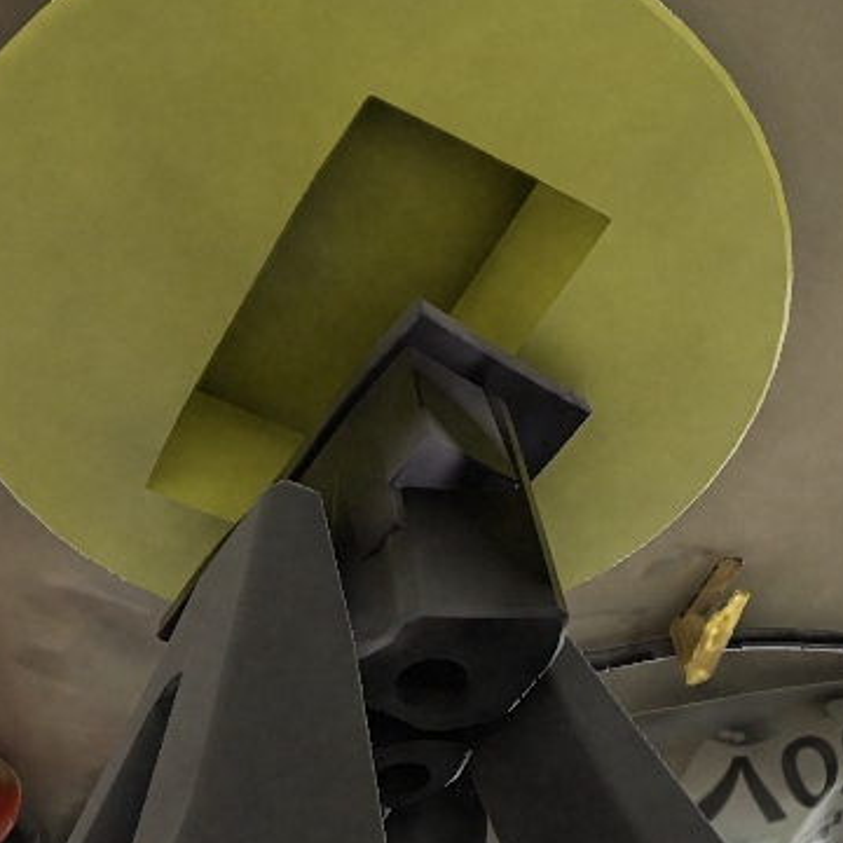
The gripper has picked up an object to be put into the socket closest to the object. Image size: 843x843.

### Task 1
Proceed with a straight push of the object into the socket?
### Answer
No. Swing the object's rear end 6° left and 8° farther from the camera, pivoting on its leading end. Turn it 7° counterclockwise, as seen from its rear end. Move the object 13.5 mm closer to the camera. Then guide it straight in.
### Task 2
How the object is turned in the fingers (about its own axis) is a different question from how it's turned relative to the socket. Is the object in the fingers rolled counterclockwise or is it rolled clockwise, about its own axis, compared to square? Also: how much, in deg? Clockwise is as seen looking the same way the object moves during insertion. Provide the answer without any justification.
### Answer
7° clockwise
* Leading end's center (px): (360, 520)
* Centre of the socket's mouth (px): (353, 371)
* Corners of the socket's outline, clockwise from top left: (361, 89), (616, 220), (347, 564), (139, 485)
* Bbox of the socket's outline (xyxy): [139, 89, 616, 564]
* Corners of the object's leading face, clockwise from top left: (411, 291), (588, 397), (320, 685), (154, 617)
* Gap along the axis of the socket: 3.9 mm
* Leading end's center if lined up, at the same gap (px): (353, 402)
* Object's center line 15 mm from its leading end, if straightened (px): (358, 661)
